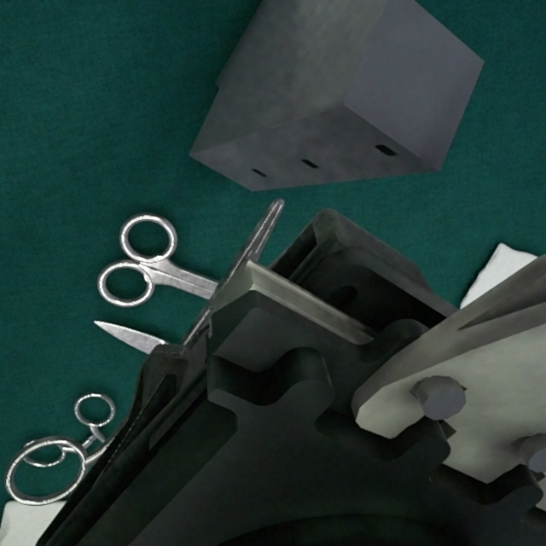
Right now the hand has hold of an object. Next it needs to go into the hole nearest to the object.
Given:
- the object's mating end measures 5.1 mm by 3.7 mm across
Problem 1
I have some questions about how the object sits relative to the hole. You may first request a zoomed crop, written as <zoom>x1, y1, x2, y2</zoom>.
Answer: <zoom>220, 120, 400, 300</zoom>
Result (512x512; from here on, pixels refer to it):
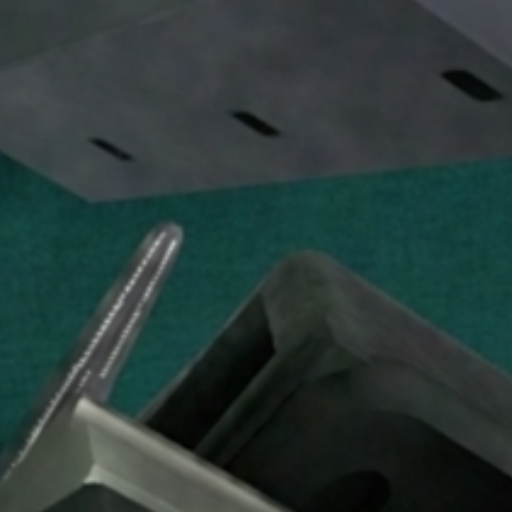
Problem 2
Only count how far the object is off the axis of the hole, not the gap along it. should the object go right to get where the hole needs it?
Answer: yes
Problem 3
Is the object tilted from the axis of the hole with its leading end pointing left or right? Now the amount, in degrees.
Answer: Right, 7°
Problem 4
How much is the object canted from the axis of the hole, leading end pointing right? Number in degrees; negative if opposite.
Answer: 7
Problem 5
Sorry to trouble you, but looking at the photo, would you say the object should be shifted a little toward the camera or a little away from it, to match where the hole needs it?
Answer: toward
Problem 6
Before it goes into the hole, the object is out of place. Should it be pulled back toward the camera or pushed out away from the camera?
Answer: Pulled back
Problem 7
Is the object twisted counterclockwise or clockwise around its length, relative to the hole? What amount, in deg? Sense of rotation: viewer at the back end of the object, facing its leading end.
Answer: 0°
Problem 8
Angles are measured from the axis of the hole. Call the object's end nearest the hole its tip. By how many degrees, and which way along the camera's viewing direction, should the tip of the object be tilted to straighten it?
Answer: 8° away from the camera
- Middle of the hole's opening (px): (256, 124)
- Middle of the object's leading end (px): (174, 224)
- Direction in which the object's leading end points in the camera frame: [0.51, -0.86, -0.03]
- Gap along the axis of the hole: 13 mm
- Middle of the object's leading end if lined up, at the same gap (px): (210, 229)
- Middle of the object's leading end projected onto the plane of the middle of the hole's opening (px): (219, 122)
